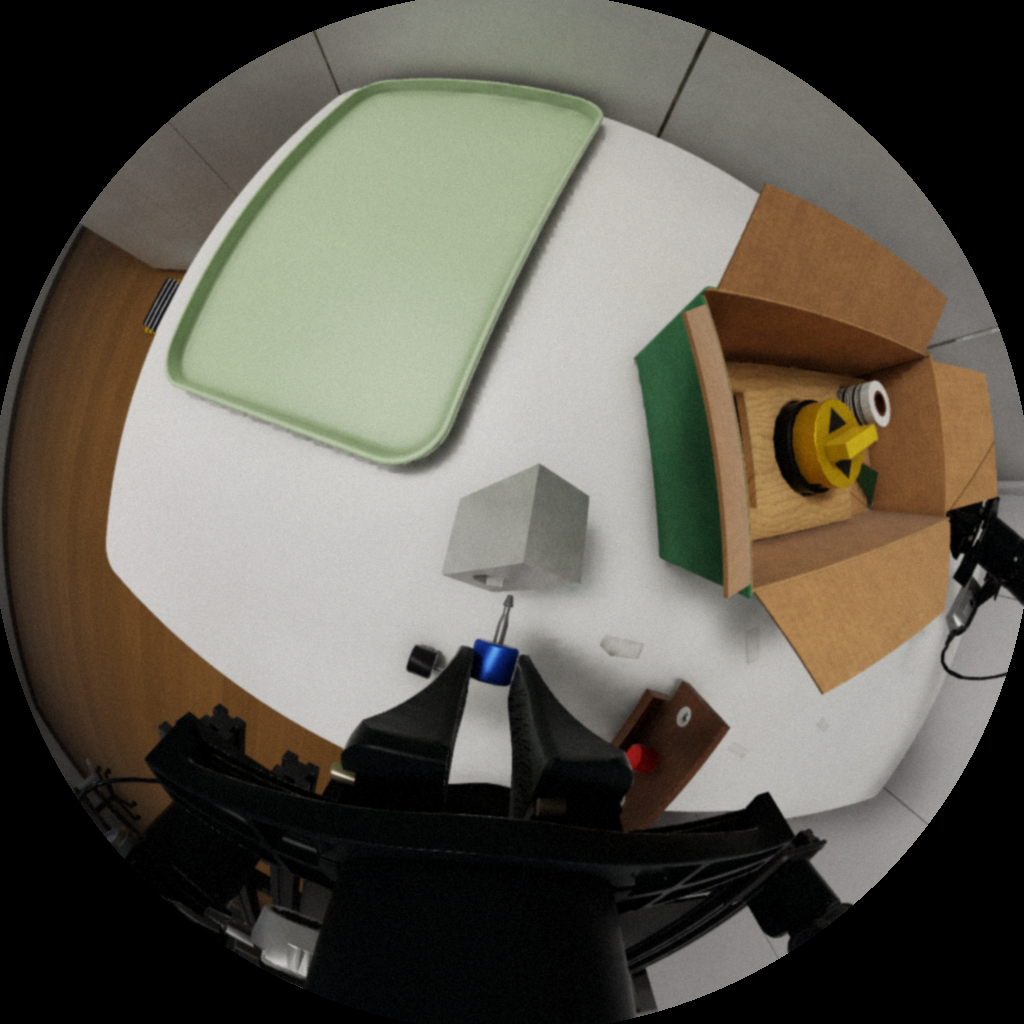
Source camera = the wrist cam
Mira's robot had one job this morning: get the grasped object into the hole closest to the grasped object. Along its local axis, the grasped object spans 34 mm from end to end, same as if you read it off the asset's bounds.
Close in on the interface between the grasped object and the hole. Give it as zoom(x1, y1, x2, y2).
zoom(450, 530, 640, 720)
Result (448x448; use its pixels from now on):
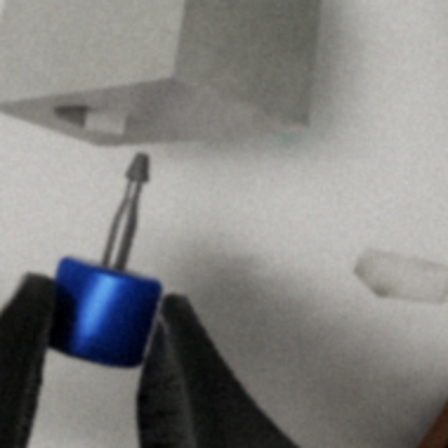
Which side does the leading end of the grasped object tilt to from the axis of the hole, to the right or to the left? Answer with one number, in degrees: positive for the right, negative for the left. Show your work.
Leading end at [143, 153]
30 mm back along its center line: [96, 328]
If it were straight, that would be at [110, 333]
The difference has a component of 14.7 px to the left
At about 6.27 px/mm, that's 14.7 / 6.27 = 2.3 mm
Its tail end leans asin(2.3 / 30) = 4° that way, so its leading end points to the right
Answer: 4
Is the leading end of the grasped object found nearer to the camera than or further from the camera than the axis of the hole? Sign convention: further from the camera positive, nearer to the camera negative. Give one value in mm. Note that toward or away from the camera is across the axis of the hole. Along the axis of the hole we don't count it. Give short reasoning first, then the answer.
Leading end at [143, 153], hole at [103, 121]
Gap along the axis ≈ 3.4 mm
Pushed straight in, it lands at [146, 133]
Its miss has a component of 4.6 px further from the camera
Scale that way ≈ 1.3 px/mm
Offset = 4.6 / 1.3 = 3.5 mm
Answer: 3.5
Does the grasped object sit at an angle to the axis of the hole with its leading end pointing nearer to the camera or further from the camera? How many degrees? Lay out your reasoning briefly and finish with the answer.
If it were straight, the grasped object would be seen about 79° from end-on
It's seen about 85° from end-on
Its tail end leans 85 - 79 = 6° further from the camera, so its leading end points nearer to the camera
Answer: 6 degrees nearer
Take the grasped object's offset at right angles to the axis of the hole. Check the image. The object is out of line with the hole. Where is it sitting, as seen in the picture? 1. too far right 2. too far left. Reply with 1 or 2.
1
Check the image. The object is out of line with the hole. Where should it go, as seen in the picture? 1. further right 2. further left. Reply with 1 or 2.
2
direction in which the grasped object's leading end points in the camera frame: [0.25, -0.92, 0.30]
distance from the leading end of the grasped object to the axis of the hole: 8.1 mm
